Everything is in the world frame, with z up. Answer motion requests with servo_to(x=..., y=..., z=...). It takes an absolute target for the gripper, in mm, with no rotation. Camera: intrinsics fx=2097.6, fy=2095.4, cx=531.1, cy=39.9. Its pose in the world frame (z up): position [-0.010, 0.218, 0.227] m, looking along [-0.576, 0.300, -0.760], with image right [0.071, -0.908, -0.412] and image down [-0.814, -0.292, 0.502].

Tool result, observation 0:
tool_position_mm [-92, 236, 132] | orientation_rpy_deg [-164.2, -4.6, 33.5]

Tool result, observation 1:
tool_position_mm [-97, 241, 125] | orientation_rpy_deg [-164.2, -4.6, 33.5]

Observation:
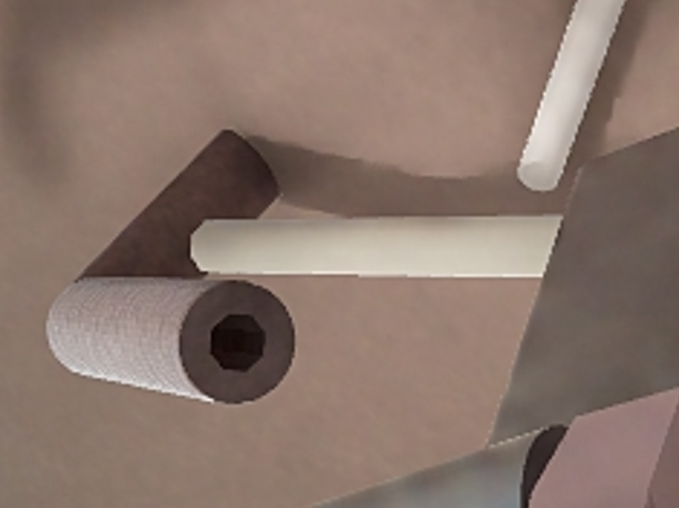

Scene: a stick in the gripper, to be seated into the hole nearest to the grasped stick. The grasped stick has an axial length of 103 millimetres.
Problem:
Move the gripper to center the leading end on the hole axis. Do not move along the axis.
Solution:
servo_to(x=-105, y=234, z=126)

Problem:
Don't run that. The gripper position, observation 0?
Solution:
[-92, 236, 132]

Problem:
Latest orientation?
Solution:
[-164.2, -4.6, 33.5]
